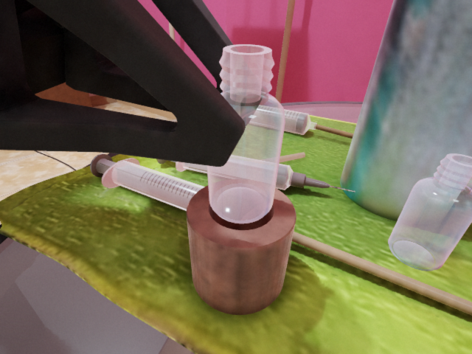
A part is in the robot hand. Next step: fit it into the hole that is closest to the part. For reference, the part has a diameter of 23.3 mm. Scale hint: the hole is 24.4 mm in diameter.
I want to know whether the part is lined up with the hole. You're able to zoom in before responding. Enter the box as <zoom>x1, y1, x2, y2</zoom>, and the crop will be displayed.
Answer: <zoom>120, 20, 390, 290</zoom>
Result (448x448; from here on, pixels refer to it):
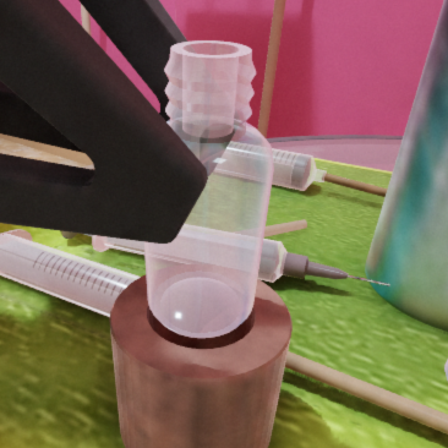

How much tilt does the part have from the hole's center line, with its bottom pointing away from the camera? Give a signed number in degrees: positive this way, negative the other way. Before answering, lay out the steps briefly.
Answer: If it were straight, the part would be seen about 53° from end-on
It's seen about 46° from end-on
Its upper end leans 53 - 46 = 7° toward the camera, so its bottom points away from the camera
=> 7

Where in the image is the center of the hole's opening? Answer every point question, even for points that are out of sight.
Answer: [201, 310]

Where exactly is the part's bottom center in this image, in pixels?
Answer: [200, 303]

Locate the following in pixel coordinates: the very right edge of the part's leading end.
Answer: [250, 305]

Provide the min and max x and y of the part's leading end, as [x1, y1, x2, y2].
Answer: [150, 271, 250, 341]

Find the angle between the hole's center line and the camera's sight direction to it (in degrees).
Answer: 52°

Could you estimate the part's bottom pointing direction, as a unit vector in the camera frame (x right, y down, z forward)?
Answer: [-0.02, 0.79, 0.62]

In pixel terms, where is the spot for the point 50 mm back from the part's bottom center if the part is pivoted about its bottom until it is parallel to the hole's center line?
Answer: [212, 56]

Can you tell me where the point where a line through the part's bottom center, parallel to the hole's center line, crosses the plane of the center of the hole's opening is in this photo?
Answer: [200, 308]
